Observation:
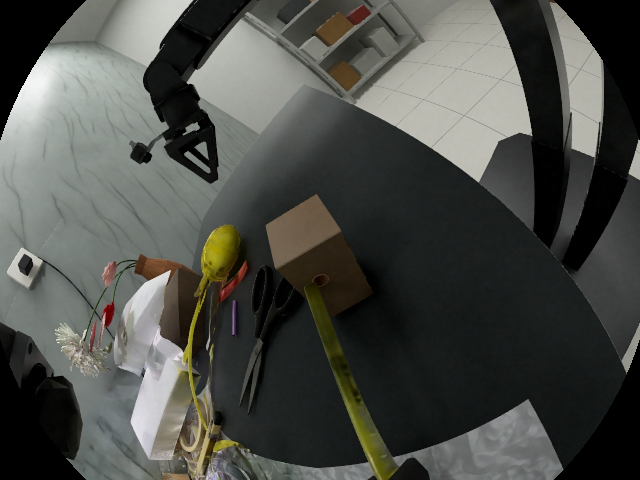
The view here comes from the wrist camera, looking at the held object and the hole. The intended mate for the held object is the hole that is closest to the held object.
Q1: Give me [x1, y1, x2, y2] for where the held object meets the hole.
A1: [250, 260, 350, 360]
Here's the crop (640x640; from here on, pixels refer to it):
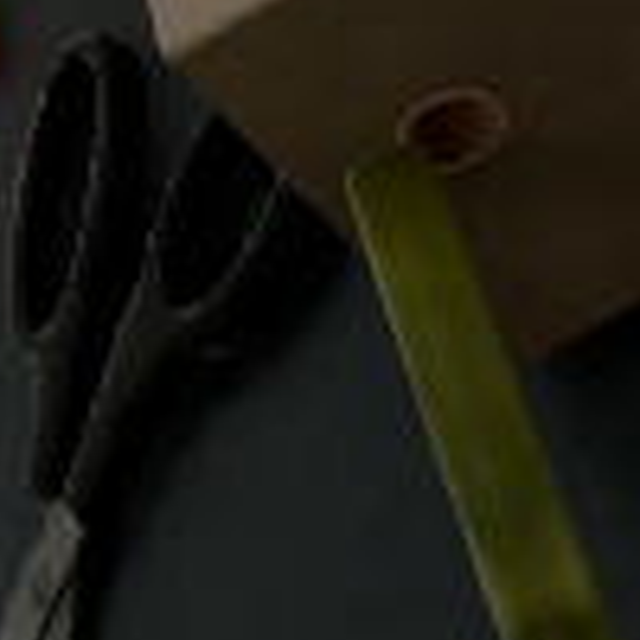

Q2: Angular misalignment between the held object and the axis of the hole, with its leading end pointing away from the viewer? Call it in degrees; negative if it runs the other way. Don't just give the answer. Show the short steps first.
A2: If it were straight, the held object would be seen about 51° from end-on
It's seen about 57° from end-on
Its tail end leans 57 - 51 = 6° away from the viewer, so its leading end points toward the viewer
Answer: -6

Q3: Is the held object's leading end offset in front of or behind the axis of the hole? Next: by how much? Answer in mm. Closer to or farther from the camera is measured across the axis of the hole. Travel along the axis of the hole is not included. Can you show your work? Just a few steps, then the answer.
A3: Leading end at (384, 161), hole at (452, 132)
Gap along the axis ≈ 1.7 mm
Pushed straight in, it lands at (378, 147)
Its miss has a component of 13.6 px toward the viewer
Scale that way ≈ 7.49 px/mm
Offset = 13.6 / 7.49 = 1.8 mm
Answer: in front, 1.8 mm

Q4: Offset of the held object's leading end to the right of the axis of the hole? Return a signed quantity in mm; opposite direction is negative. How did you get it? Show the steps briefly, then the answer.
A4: Leading end at (384, 161), hole at (452, 132)
Gap along the axis ≈ 1.7 mm
Pushed straight in, it lands at (378, 147)
Its miss has a component of 73.4 px to the left
Scale that way ≈ 11.83 px/mm
Offset = 73.4 / 11.83 = 6.2 mm
Answer: -6.2

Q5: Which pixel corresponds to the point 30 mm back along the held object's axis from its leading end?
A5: (504, 479)

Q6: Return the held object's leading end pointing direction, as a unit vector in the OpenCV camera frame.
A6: [-0.31, -0.66, 0.68]
